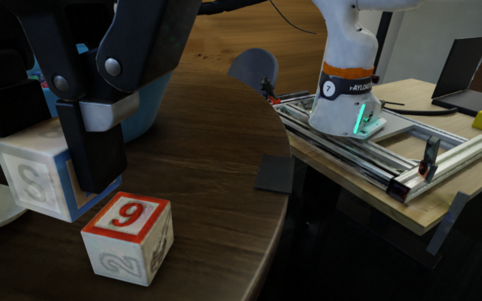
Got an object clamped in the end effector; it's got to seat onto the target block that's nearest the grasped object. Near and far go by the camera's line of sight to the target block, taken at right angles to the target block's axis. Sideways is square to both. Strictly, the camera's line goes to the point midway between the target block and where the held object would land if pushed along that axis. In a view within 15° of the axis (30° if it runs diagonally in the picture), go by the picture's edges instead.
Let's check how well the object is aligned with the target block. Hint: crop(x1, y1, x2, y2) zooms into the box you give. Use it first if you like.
crop(0, 41, 260, 301)
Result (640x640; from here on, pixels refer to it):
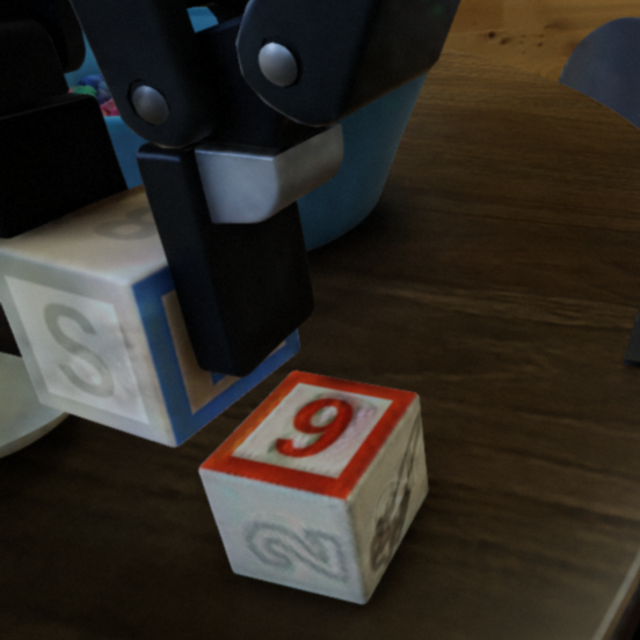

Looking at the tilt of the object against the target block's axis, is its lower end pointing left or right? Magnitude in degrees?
left, 1°

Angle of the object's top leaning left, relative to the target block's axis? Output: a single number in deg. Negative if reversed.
-1

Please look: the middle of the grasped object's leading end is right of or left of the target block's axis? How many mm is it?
left, 19 mm

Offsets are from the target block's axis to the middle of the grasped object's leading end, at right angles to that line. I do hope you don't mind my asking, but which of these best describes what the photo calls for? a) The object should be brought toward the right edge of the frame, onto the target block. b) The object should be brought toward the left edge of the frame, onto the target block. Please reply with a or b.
a

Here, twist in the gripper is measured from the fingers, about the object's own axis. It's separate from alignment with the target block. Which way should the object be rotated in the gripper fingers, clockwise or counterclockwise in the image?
Counterclockwise

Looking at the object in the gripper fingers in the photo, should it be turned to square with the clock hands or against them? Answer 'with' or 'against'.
against

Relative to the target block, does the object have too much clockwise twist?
Yes.

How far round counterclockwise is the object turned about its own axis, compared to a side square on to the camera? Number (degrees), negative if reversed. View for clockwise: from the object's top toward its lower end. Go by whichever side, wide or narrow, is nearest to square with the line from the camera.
36
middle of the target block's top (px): [316, 426]
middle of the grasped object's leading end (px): [180, 376]
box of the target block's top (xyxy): [192, 367, 421, 501]
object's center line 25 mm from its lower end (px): [143, 251]
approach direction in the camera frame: [-0.04, 0.87, 0.50]
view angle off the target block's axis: 49°
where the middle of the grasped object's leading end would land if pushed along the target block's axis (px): [200, 436]
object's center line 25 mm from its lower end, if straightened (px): [139, 252]
